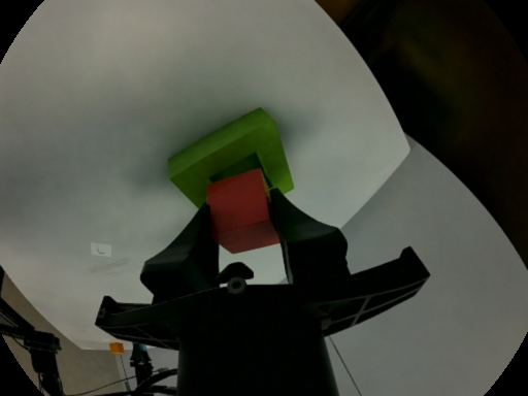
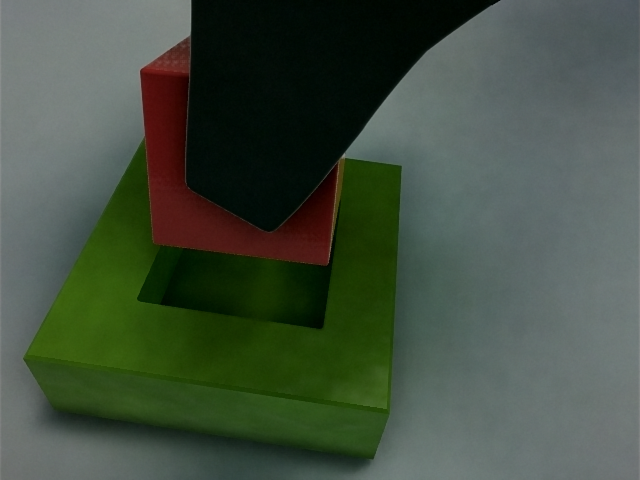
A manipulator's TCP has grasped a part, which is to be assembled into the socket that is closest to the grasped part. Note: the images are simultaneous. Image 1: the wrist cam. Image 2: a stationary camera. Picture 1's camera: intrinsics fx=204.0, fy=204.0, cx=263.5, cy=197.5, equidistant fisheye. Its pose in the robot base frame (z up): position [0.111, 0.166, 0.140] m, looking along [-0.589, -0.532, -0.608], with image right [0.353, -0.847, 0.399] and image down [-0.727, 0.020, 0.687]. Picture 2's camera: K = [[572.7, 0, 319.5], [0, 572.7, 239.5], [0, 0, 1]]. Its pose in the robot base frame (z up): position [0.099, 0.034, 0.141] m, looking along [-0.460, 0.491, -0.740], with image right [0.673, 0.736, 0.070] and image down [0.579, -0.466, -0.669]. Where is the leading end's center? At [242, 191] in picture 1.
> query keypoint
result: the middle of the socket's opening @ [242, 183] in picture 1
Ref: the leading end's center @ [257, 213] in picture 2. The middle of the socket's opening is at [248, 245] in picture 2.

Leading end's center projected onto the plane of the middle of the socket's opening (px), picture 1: [238, 183]
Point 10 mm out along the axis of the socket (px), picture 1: [246, 191]

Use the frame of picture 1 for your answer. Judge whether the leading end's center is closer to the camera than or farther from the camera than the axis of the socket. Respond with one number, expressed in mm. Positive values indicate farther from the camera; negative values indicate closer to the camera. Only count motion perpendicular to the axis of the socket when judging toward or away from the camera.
-1.9

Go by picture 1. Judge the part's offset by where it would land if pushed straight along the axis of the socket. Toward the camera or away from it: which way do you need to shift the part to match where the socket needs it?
Away
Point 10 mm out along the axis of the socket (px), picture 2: [247, 219]
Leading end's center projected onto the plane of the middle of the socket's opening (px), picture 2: [258, 239]
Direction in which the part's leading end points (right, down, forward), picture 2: [-0.07, 0.85, 0.52]

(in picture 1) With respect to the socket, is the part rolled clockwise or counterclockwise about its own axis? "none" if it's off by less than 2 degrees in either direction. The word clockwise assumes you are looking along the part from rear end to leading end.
none

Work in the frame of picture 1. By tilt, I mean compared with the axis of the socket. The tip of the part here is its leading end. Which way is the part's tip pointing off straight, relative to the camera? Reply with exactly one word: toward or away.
toward

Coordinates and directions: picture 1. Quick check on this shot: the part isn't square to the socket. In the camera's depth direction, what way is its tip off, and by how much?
Toward the camera, 3°
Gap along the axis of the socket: 9.7 mm
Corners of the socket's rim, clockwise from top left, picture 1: [204, 180], [258, 150], [273, 186], [229, 210]
